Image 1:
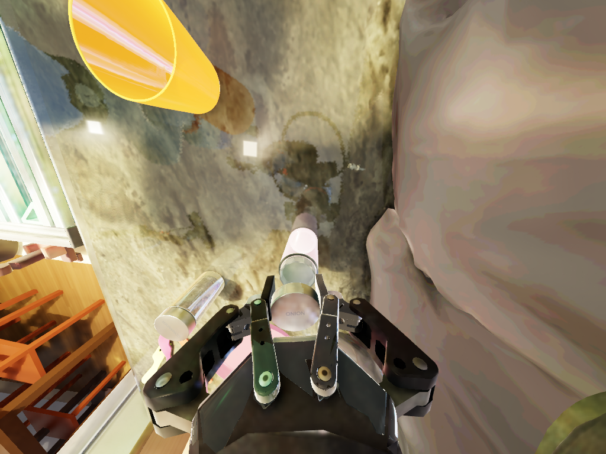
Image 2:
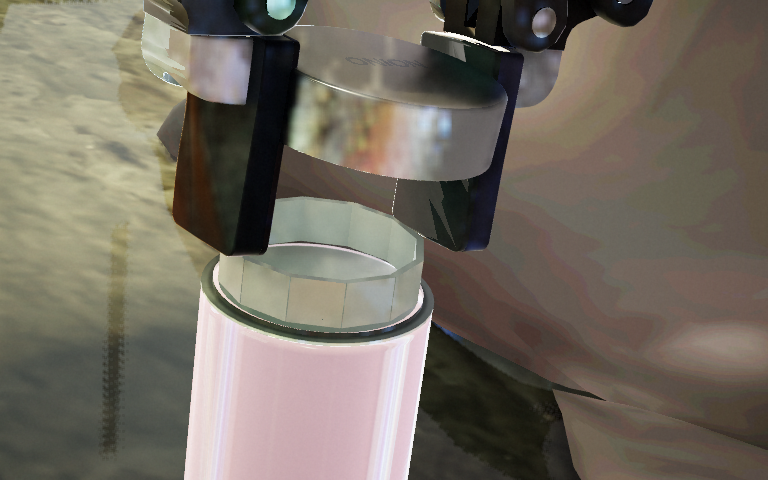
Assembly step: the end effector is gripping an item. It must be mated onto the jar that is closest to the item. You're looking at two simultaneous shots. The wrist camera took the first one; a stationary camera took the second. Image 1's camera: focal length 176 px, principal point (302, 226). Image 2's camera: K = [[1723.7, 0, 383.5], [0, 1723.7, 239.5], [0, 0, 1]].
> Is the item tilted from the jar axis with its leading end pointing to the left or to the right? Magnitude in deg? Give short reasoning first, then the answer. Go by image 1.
Leading end at (295, 301)
10 mm back along its center line: (295, 310)
If it were straight, that would be at (293, 310)
The difference has a component of 1.4 px to the right
At about 1.17 px/mm, that's 1.4 / 1.17 = 1.2 mm
Its rear end leans asin(1.2 / 10) = 7° that way, so its leading end points to the left
Answer: 7 degrees left

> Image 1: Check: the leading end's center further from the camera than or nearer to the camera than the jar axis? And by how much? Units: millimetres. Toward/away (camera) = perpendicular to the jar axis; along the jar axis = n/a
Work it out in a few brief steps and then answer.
Image 1: leading end at (295, 301), jar at (297, 276)
Image 2: leading end at (368, 134), jar at (324, 237)
Let g be the gap along the axis, d the offset away from image 1's camera, and s the offset to the right in image 1
s ≈ 1.2 mm
In image 1 it looks 22.0 mm out along the axis: 0.59 g + 0.8 d = 22.0
In image 2 it looks 18.6 mm out along the axis: 0.91 g - 0.36 d + 0.18 s = 18.6
Solving: g = 24.1 mm, d = 9.8 mm
Answer: 9.8 mm further
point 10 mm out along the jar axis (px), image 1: (296, 283)
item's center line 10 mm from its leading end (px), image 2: (381, 79)
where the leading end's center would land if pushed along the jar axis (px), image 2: (352, 259)
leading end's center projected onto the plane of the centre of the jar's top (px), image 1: (297, 284)
